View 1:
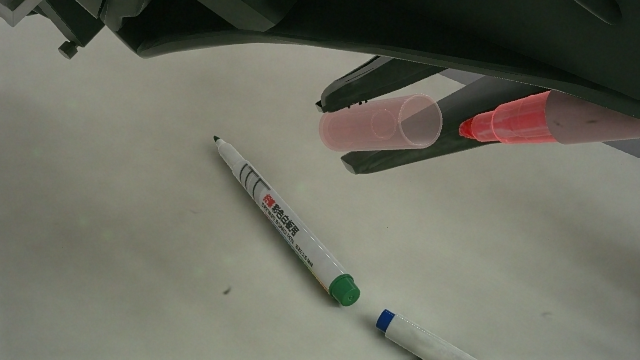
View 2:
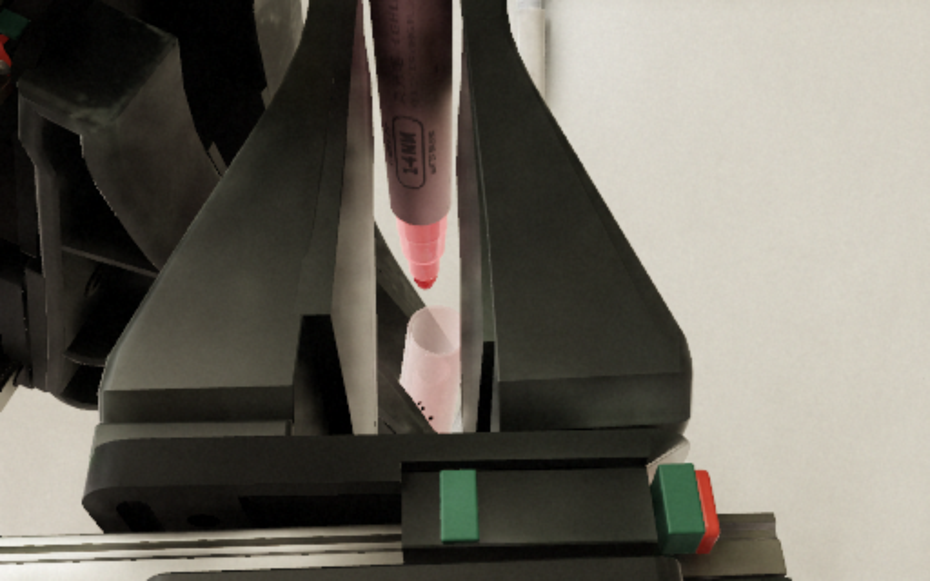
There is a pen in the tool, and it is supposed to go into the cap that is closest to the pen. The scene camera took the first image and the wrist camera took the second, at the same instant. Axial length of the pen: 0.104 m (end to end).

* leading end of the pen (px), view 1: x=460, y=129
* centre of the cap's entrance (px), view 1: x=420, y=121
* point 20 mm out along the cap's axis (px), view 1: x=482, y=115
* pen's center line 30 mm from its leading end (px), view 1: x=581, y=110
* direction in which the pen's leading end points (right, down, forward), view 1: [-0.50, 0.04, 0.87]
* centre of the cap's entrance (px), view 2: x=438, y=330
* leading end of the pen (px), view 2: x=424, y=287
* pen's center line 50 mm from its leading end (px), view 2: x=415, y=108
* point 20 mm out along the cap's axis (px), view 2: x=448, y=273
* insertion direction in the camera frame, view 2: [-0.11, 0.57, 0.82]
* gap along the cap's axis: 5 mm
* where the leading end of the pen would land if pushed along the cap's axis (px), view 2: x=422, y=301
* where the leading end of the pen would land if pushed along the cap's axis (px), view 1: x=446, y=130
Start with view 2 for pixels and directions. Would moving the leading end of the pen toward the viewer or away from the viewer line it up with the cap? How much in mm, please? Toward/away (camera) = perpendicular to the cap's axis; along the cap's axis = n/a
toward, 7 mm
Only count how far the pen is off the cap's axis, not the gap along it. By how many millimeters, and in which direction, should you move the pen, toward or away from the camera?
7 mm toward the camera
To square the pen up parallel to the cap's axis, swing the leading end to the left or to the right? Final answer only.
left
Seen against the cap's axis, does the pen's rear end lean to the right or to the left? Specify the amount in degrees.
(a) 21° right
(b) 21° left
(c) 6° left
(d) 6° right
c
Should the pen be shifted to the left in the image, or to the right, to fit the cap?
It should be shifted to the right.
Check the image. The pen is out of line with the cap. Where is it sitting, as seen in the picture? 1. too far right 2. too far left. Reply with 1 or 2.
2
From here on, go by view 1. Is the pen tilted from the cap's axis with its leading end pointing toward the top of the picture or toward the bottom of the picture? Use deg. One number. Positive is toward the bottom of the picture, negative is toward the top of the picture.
4
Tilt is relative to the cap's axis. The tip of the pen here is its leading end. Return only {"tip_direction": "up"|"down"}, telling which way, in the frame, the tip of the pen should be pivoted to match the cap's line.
{"tip_direction": "up"}
